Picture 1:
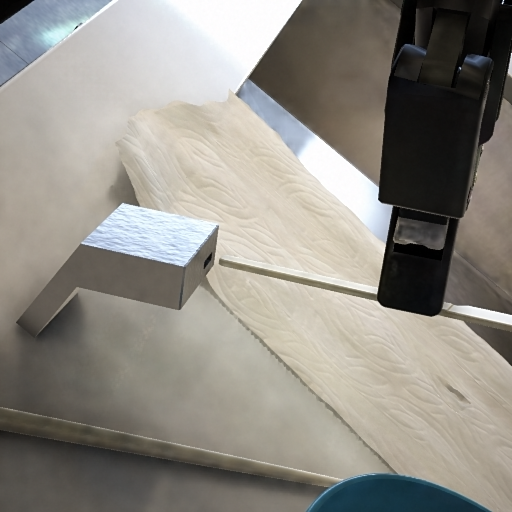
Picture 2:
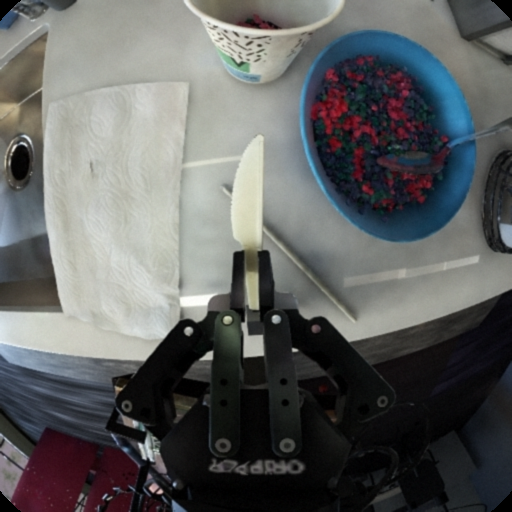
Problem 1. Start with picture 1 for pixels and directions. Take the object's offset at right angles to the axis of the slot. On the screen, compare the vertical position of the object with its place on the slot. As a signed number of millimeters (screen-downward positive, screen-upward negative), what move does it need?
+1 mm

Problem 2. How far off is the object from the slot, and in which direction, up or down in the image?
1 mm up

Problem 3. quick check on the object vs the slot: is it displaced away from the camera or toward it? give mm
away from the camera, 3 mm

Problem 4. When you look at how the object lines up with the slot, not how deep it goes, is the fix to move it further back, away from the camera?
No

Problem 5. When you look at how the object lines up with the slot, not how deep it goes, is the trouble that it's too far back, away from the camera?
Yes
